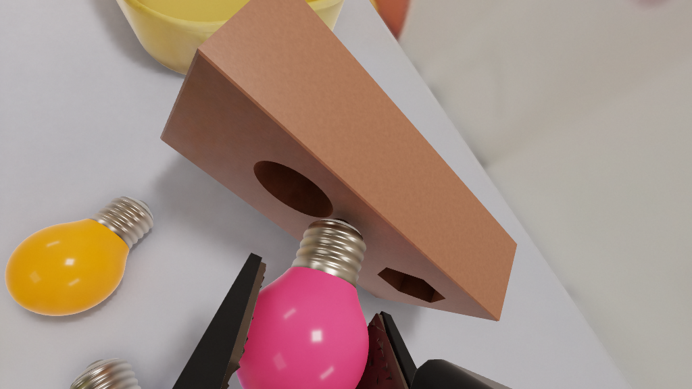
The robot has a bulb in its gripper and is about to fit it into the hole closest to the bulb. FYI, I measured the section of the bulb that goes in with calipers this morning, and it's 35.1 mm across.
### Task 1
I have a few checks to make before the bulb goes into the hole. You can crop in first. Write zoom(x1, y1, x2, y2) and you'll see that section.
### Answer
zoom(200, 39, 550, 389)
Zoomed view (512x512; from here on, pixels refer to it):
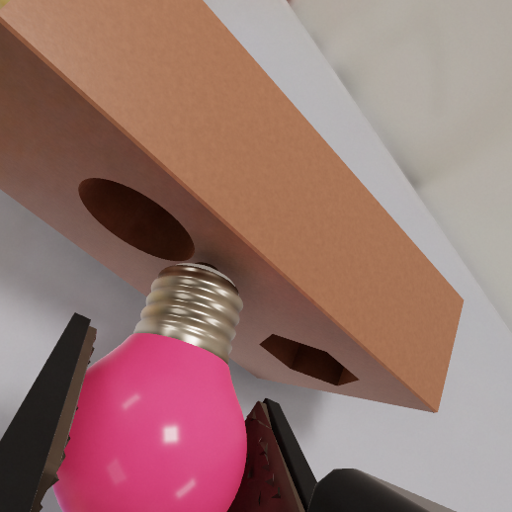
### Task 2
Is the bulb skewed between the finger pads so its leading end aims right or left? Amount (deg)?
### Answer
Left, 2 deg
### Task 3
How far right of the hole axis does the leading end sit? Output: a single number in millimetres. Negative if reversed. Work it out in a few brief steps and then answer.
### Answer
Leading end at x=206, y=266, hole at x=135, y=222
Gap along the axis ≈ 2.0 mm
Pushed straight in, it lands at x=210, y=260
Its miss has a component of 83.1 px right
Scale that way ≈ 3.6 px/mm
Offset = 83.1 / 3.6 = 23.1 mm
Answer: 23.1
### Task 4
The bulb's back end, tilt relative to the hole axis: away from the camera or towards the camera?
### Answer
Towards
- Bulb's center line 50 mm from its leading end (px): x=143, y=462
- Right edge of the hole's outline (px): x=192, y=256
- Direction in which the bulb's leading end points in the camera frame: [0.27, -0.83, 0.49]
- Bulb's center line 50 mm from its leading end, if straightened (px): x=109, y=447
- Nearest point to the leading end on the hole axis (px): x=132, y=228
